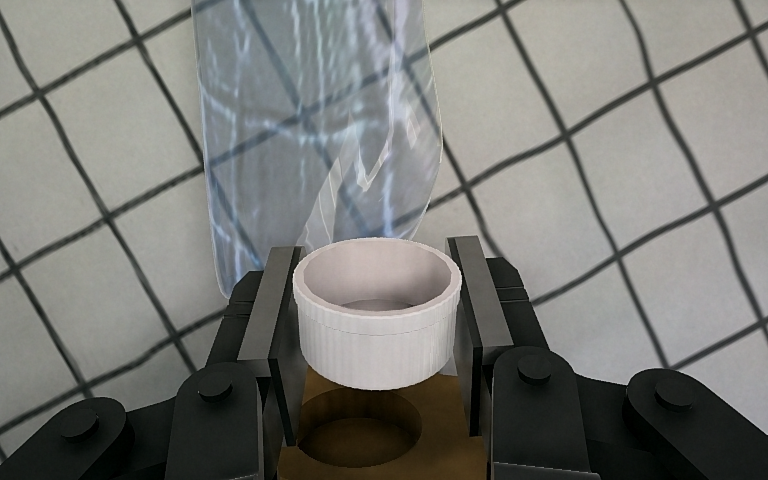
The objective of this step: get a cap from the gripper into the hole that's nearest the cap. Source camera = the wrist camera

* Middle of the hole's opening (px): [356, 422]
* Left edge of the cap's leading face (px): [300, 343]
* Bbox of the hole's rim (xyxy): [291, 386, 422, 467]
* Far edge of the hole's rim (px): [357, 386]
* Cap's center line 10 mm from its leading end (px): [377, 300]
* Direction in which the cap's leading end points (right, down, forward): [-0.01, 0.91, 0.42]
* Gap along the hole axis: 29 mm
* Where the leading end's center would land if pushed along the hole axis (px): [376, 463]
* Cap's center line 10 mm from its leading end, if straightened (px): [377, 297]

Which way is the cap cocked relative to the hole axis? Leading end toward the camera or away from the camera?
Away

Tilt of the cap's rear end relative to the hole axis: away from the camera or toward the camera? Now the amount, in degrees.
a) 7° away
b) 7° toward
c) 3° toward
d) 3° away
b

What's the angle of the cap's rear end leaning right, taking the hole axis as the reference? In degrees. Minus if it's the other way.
0

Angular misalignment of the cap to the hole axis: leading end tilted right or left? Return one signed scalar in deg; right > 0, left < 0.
0

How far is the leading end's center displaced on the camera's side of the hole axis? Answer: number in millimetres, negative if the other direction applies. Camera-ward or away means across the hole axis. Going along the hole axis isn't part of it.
15
